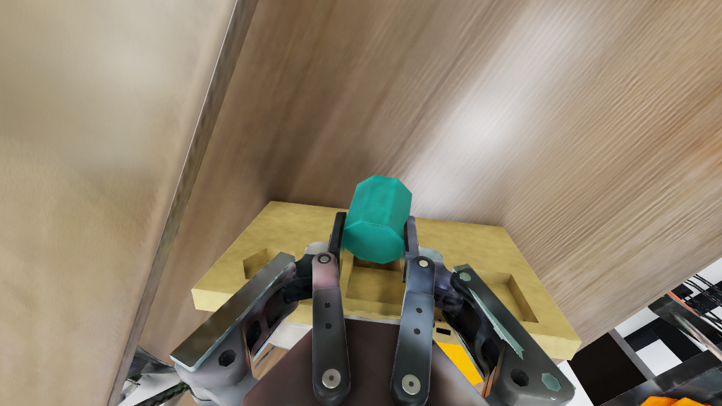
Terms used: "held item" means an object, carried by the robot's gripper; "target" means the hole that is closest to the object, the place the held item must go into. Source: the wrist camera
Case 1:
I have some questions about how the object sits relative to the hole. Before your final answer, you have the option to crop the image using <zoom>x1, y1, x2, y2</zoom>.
<zoom>280, 150, 490, 360</zoom>
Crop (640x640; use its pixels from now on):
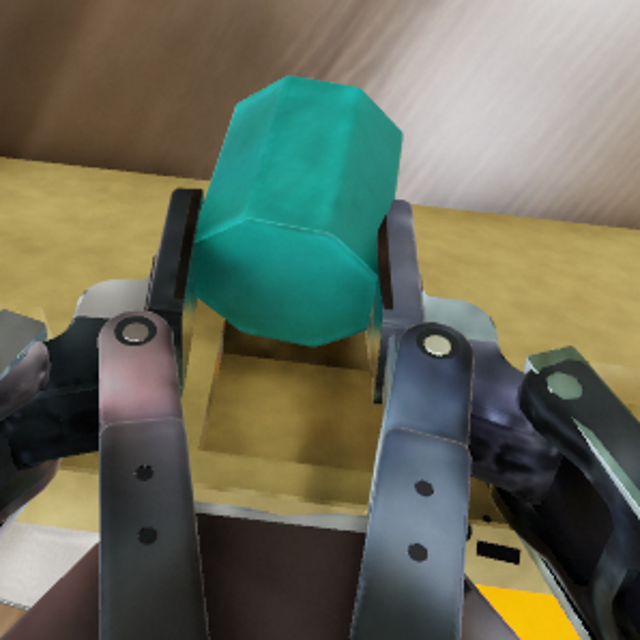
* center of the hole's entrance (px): (303, 388)
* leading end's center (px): (294, 264)
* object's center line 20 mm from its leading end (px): (302, 206)
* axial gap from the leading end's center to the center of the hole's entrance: 20 mm
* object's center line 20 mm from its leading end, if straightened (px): (303, 185)
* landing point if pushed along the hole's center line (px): (285, 337)
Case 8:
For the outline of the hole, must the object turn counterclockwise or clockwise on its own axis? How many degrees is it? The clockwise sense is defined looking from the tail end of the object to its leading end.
5 degrees counterclockwise
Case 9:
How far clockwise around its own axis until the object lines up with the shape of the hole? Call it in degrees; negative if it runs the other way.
-5
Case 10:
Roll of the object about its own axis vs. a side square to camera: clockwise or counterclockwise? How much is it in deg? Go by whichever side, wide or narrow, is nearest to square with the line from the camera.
4 degrees clockwise
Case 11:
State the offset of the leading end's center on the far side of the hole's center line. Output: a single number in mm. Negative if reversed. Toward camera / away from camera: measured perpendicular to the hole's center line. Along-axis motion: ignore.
17
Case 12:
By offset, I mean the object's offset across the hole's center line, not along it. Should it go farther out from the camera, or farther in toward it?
Farther in toward the camera, 17 mm.
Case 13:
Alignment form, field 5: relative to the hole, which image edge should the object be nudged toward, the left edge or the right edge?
Right edge
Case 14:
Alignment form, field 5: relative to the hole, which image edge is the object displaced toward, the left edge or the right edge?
Left edge
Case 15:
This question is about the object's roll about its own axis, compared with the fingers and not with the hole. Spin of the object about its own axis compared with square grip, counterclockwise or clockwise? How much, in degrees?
8 degrees clockwise
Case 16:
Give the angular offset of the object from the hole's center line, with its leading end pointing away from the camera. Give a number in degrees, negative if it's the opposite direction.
20
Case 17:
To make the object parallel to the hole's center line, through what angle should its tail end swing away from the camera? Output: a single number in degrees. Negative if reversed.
20
